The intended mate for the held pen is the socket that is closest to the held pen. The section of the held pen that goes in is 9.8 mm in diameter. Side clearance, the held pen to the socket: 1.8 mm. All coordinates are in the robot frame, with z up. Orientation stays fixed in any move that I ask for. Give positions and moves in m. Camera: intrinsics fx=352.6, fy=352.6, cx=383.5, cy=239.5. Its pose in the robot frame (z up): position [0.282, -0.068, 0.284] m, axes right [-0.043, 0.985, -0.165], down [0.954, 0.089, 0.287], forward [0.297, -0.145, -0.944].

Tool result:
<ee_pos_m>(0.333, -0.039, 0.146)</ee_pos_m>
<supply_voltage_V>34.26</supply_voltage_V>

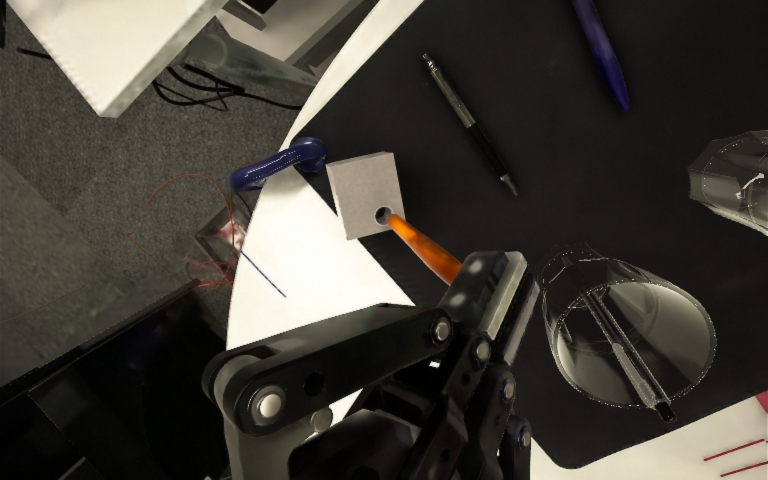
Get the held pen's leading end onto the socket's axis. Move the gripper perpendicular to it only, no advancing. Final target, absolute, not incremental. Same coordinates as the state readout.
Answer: (0.335, -0.040, 0.146)
